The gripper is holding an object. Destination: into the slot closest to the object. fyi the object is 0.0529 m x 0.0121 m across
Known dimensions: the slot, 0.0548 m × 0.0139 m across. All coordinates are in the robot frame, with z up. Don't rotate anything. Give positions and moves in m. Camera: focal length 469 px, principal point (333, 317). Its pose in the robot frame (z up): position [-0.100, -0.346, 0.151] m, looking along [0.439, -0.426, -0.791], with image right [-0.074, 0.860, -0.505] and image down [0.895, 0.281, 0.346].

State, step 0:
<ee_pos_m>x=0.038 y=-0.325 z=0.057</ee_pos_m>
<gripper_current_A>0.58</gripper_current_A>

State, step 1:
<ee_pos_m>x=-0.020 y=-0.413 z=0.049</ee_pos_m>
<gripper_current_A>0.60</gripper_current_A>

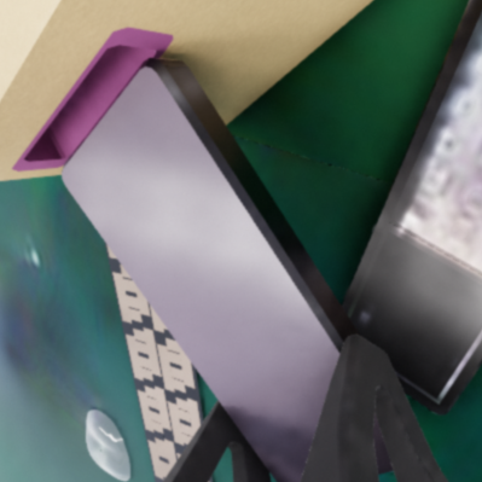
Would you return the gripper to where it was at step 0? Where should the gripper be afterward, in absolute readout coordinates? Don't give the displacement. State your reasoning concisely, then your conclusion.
Now at x=-0.020 y=-0.413 z=0.049
Move by x=0.058 y=0.088 z=0.008
x: -0.020 + 0.058 = 0.038
y: -0.413 + 0.088 = -0.325
z: 0.049 + 0.008 = 0.057
=> x=0.038 y=-0.325 z=0.057
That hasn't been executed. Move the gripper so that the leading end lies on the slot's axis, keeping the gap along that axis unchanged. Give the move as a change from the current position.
x=0.002 y=-0.003 z=0.004
